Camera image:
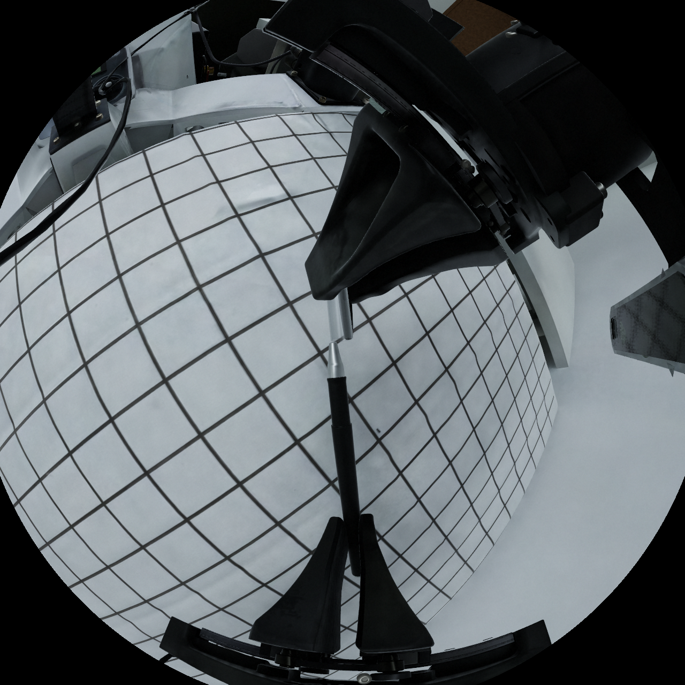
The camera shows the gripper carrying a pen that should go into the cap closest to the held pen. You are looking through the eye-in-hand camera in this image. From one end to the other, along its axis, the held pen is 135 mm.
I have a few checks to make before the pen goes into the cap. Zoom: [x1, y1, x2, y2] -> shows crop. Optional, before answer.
[280, 310, 380, 410]
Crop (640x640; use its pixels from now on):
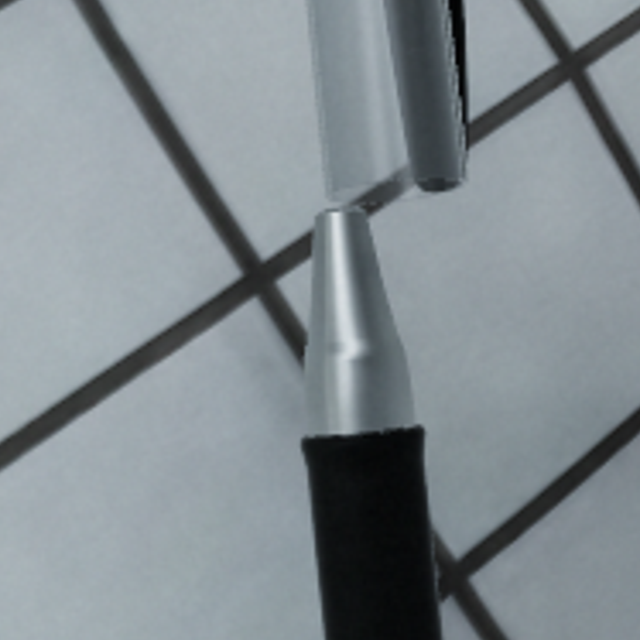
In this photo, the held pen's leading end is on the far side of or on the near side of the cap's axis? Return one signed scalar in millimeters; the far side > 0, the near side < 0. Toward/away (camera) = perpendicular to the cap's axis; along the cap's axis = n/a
2
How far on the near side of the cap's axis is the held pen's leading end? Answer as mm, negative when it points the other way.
-2
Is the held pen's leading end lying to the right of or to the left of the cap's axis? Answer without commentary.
left
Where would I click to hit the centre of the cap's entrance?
(397, 191)
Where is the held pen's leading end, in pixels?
(339, 208)
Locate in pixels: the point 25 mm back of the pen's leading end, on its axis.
(376, 570)
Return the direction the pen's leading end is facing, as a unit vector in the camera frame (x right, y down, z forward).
[-0.10, -0.99, 0.06]
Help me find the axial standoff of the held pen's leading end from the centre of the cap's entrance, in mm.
0 mm
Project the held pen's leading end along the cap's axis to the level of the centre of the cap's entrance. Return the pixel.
(338, 202)
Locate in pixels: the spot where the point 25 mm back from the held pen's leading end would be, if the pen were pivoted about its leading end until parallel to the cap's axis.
(379, 573)
